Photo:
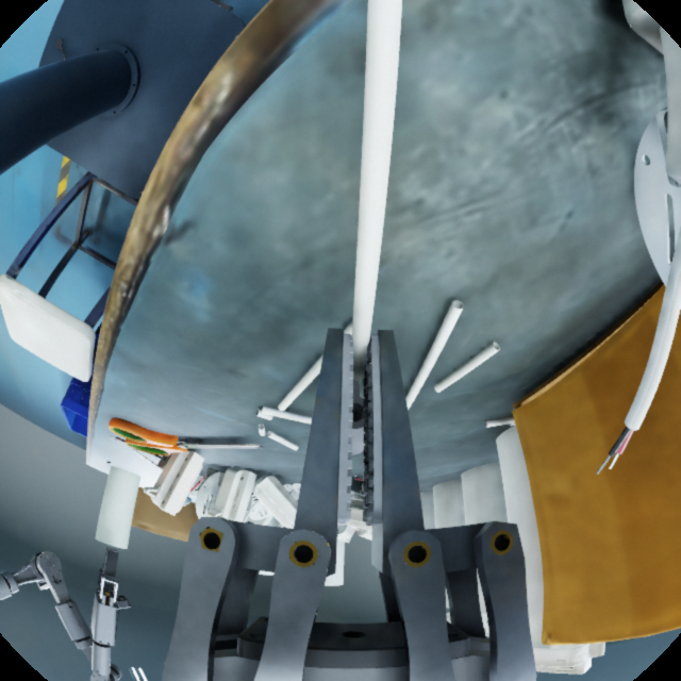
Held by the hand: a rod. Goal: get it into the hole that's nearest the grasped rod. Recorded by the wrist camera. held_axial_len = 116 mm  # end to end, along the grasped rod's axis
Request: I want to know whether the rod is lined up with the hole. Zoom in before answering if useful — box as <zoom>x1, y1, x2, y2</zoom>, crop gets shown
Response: <zoom>240, 280, 430, 470</zoom>
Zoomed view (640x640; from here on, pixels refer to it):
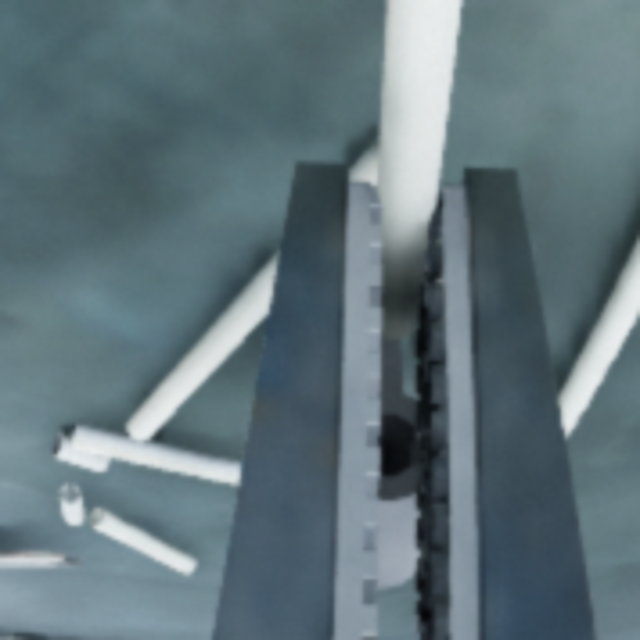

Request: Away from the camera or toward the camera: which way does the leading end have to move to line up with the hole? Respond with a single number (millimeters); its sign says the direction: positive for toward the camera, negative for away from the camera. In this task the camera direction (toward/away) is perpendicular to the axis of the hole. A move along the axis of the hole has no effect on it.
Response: -3.6

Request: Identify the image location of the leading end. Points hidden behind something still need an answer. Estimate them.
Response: (394, 318)

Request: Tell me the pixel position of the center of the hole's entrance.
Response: (384, 444)

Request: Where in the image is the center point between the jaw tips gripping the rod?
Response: (399, 263)

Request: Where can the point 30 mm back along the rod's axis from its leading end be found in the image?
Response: (413, 121)

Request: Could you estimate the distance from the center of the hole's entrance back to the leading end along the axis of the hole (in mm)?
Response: 39.2 mm

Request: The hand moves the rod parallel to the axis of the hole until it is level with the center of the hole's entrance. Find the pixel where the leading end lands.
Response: (384, 467)
